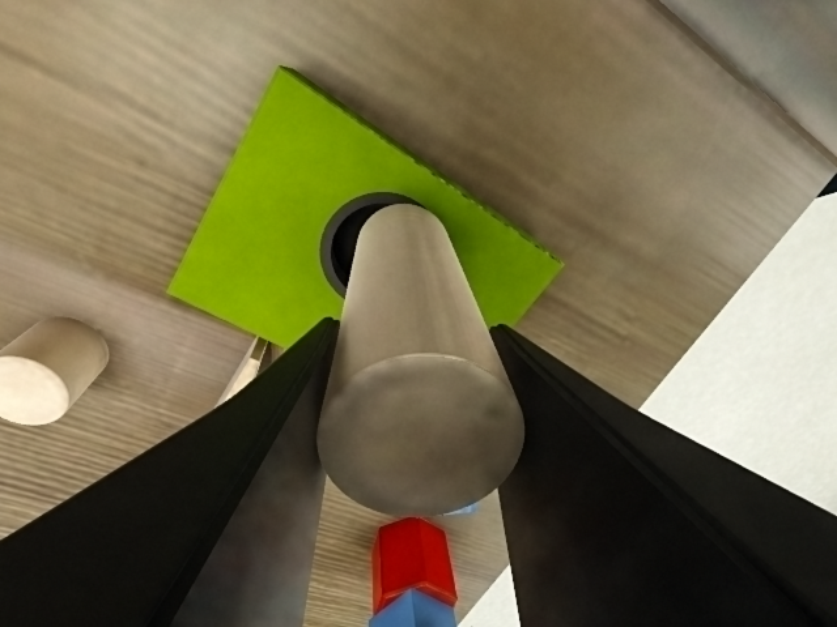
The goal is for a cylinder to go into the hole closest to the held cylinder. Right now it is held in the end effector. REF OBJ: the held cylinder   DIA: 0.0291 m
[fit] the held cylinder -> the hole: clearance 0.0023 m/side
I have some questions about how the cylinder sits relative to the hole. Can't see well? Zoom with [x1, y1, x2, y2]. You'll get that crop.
[70, 140, 480, 550]
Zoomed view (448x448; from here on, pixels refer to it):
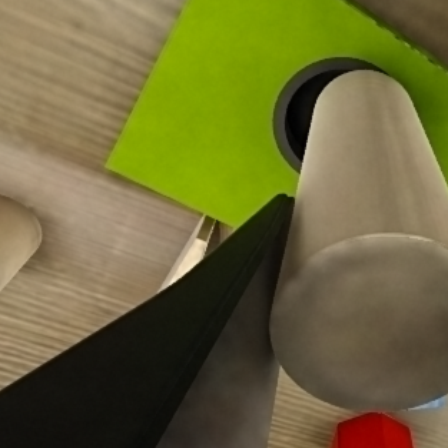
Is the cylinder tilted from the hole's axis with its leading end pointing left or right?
right
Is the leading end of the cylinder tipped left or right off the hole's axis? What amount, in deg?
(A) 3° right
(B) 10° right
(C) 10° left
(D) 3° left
A
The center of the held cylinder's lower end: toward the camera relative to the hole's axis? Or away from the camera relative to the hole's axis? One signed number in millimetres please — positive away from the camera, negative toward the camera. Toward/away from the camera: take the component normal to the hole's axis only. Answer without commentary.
-2
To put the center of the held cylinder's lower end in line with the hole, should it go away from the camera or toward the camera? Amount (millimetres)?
away, 2 mm
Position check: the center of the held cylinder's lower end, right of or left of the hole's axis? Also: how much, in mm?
right, 7 mm
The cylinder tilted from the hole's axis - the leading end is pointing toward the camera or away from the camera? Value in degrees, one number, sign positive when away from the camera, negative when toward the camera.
2
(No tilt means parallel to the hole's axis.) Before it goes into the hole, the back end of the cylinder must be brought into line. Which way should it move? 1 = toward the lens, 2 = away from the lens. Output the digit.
2
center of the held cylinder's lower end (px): (364, 120)
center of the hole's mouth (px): (342, 126)
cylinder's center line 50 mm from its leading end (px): (371, 197)
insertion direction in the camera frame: [-0.12, -0.45, 0.89]
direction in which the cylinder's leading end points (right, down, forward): [-0.06, -0.43, 0.90]
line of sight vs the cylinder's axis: 18°
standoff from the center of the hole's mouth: 4 mm
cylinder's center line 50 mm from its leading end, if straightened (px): (385, 201)
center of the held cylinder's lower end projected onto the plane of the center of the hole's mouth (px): (362, 115)
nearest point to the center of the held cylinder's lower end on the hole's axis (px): (343, 131)
